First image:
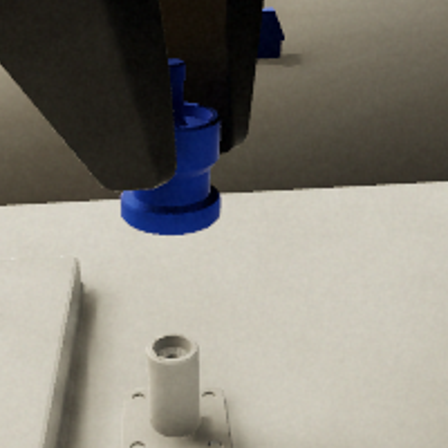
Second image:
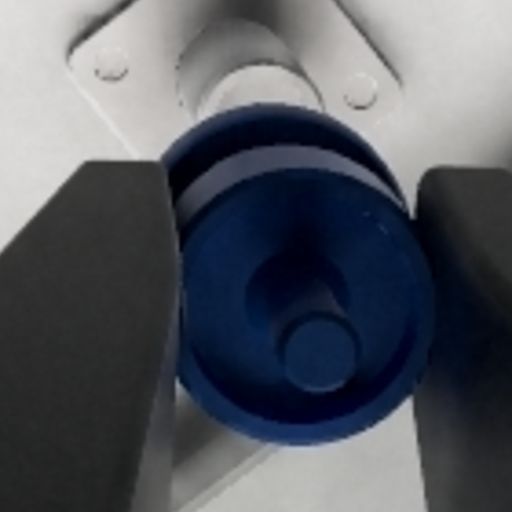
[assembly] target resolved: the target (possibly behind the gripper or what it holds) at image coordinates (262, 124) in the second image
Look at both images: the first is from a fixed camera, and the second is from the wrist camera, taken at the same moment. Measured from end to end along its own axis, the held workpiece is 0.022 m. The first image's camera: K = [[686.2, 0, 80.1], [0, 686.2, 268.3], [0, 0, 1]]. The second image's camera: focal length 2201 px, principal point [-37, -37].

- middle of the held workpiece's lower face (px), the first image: [170, 215]
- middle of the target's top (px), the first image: [172, 346]
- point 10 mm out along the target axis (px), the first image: [170, 292]
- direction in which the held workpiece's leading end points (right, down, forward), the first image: [0.05, 0.88, 0.48]
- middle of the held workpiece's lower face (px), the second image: [268, 235]
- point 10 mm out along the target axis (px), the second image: [283, 161]
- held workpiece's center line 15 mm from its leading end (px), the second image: [301, 310]
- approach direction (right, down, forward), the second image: [0.01, -0.14, 0.99]
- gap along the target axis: 21.7 mm
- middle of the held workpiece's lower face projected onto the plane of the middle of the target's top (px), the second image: [225, 144]
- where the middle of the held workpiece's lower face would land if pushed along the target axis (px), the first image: [174, 337]
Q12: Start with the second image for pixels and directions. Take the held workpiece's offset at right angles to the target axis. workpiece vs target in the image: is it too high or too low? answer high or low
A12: low
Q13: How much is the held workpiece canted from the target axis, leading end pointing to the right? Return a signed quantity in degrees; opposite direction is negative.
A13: 1.4
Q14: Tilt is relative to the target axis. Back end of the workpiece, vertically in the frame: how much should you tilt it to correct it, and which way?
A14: 1.9°, down
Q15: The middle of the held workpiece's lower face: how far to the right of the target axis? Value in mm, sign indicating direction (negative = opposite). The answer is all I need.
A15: -2.3
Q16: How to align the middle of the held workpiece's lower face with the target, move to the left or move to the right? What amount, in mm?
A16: 2.3 mm right
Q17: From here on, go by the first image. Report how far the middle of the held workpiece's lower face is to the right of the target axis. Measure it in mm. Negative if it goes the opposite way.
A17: 0.4
